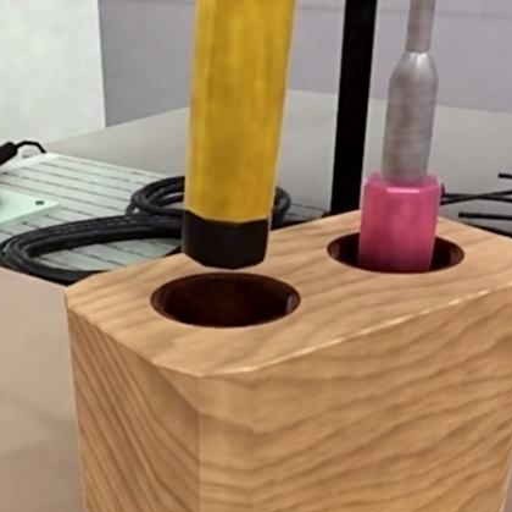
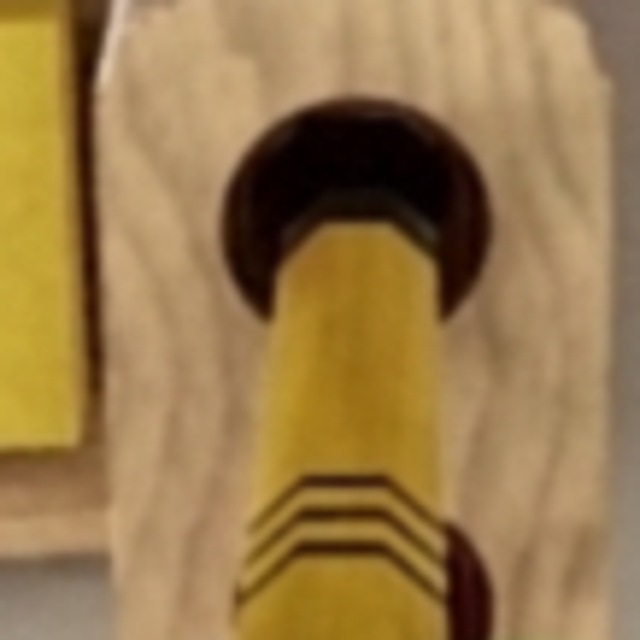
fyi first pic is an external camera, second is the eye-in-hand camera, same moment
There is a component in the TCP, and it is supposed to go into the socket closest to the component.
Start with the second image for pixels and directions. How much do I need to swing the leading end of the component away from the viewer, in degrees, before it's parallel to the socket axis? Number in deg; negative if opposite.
3
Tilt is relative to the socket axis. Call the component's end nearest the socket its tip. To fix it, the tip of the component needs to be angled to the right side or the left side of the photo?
It needs to be angled to the left side.
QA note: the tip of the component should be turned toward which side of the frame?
Left
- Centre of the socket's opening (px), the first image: [225, 298]
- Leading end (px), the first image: [224, 256]
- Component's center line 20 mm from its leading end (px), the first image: [236, 123]
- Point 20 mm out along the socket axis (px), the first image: [226, 171]
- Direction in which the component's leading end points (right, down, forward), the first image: [-0.05, 0.83, 0.56]
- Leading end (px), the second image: [360, 254]
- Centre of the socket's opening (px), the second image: [356, 226]
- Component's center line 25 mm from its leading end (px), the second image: [353, 396]
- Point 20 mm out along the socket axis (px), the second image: [367, 318]
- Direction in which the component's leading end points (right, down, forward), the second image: [0.03, -0.25, 0.97]
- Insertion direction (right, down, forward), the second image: [-0.04, -0.19, 0.98]
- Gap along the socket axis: 7 mm
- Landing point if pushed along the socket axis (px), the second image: [356, 224]
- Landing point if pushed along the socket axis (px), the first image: [223, 298]
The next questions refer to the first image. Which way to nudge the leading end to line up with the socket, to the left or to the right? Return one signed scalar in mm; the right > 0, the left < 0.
0
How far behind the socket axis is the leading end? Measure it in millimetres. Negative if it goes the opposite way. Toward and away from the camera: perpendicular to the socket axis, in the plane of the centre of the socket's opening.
0
